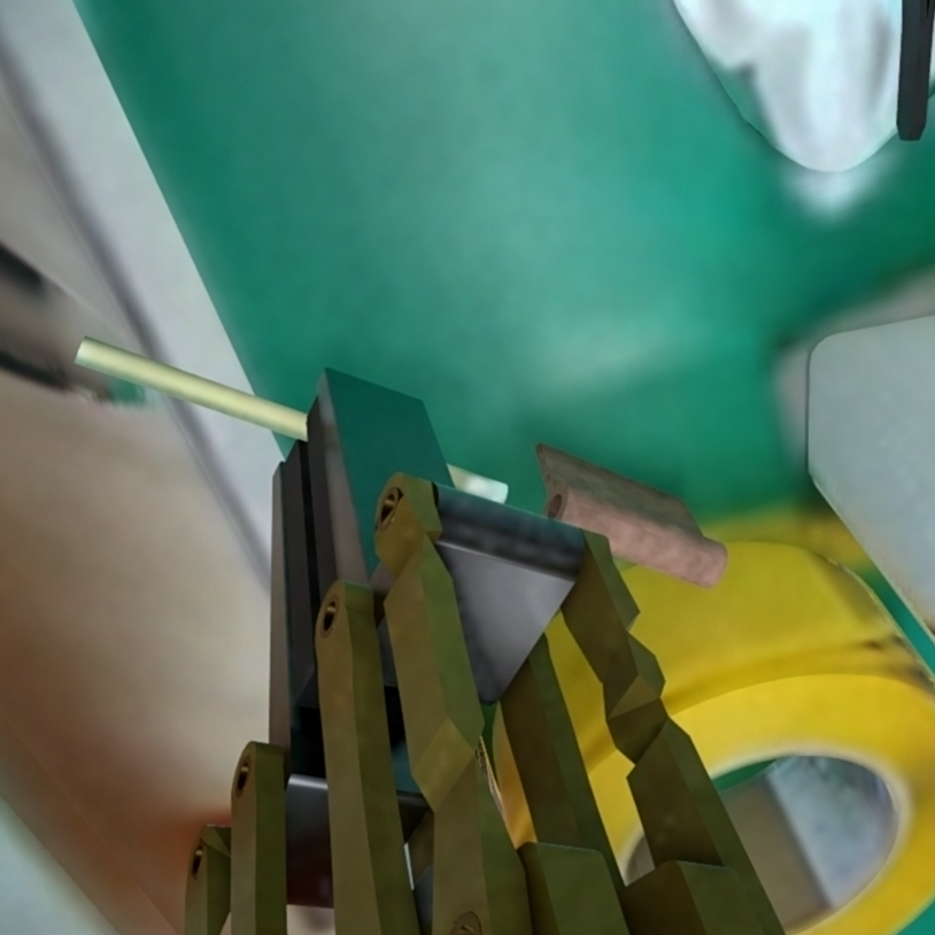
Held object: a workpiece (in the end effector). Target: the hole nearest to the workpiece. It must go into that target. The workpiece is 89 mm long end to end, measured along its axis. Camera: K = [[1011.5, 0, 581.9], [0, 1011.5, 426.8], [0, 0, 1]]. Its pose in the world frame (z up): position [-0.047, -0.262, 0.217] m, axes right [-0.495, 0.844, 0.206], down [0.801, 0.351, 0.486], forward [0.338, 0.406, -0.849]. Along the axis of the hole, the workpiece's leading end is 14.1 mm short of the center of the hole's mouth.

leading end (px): [502, 496]
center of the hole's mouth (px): [554, 506]
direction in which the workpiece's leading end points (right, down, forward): [0.85, 0.33, 0.41]
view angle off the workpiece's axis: 68.9 degrees
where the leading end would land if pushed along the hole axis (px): [556, 516]
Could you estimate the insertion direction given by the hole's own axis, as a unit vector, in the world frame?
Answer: [0.00, 1.00, 0.00]
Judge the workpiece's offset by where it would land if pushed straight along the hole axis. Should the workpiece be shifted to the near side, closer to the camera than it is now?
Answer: No
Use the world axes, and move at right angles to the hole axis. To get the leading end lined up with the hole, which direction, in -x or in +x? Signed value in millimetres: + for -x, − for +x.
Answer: 0
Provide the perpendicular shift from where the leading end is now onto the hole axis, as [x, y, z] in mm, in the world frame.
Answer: [-0.5, 0.0, -3.3]
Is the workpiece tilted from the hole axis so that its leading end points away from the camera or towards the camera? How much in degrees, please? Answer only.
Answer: towards, 0.1 degrees
